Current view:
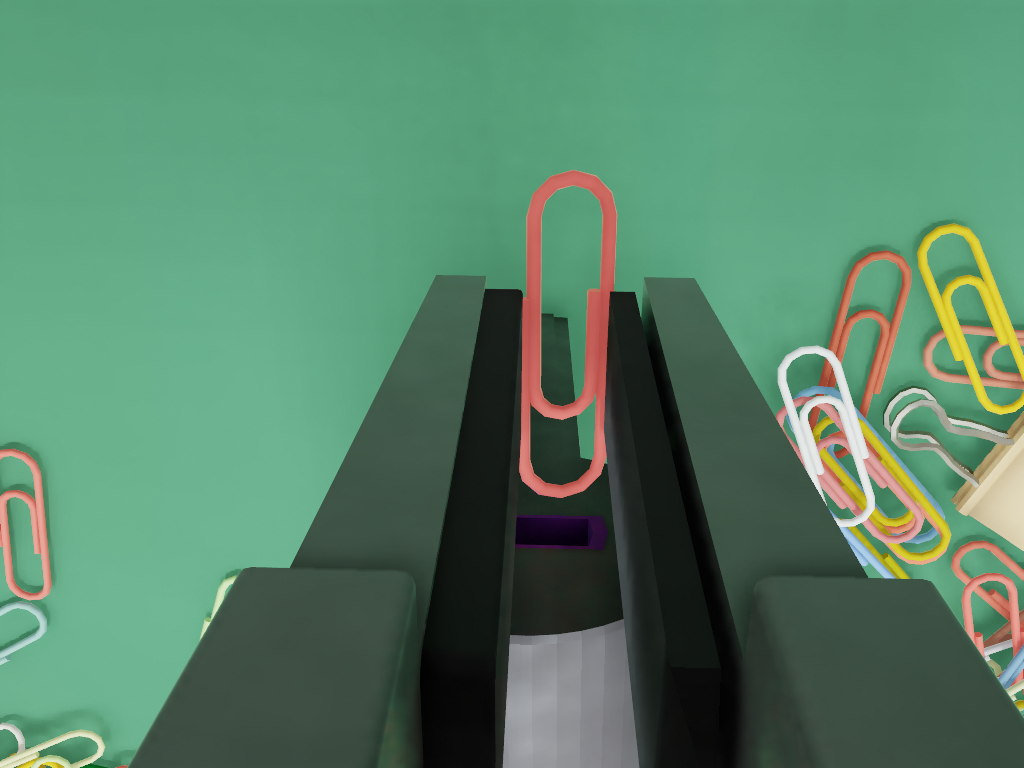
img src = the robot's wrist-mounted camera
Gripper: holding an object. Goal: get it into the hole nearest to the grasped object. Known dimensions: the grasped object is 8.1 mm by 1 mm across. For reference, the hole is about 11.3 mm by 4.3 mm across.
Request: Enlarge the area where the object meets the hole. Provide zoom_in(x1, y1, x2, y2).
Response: zoom_in(330, 160, 900, 730)
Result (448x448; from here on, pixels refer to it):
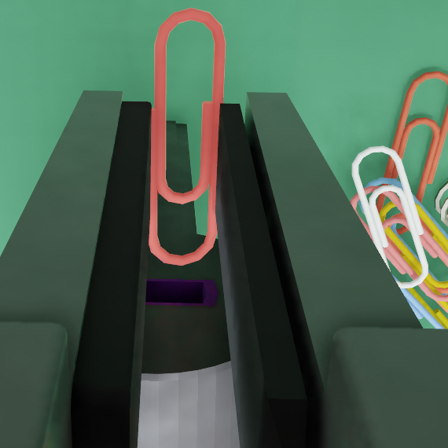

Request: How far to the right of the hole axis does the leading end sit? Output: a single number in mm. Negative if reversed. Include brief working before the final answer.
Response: Leading end at [182, 265], hole at [155, 291]
Gap along the axis ≈ 3.4 mm
Pushed straight in, it lands at [181, 292]
Its miss has a component of 26.0 px right
Scale that way ≈ 9.03 px/mm
Offset = 26.0 / 9.03 = 2.9 mm
Answer: 2.9

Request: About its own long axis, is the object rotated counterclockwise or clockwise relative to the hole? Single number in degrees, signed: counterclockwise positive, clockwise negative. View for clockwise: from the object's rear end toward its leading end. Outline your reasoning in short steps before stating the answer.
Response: Across its leading end, its midline runs from [155, 268] to [208, 263]
Matched to the hole, that would run from [155, 265] to [209, 266]
So it's rolled about 15° counterclockwise
Answer: 15

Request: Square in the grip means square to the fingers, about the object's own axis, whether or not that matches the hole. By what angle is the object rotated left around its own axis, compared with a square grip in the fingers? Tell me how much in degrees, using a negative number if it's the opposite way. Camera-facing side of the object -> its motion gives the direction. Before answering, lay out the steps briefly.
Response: Across its leading end, its midline runs from [155, 268] to [208, 263]
Square in the fingers, that would run from [155, 265] to [209, 266]
So it's rolled about 14° right
Answer: -14

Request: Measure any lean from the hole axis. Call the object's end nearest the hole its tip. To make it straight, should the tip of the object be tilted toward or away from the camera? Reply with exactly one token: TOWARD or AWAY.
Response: AWAY

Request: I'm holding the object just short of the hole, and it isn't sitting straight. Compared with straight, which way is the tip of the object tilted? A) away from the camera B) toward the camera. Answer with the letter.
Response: B

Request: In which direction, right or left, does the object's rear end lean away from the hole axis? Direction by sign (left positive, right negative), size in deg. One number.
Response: -1

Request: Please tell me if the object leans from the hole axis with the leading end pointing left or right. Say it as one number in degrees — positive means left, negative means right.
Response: 1
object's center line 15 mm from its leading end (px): [184, 133]
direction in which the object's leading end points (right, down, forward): [0.00, 0.95, 0.32]
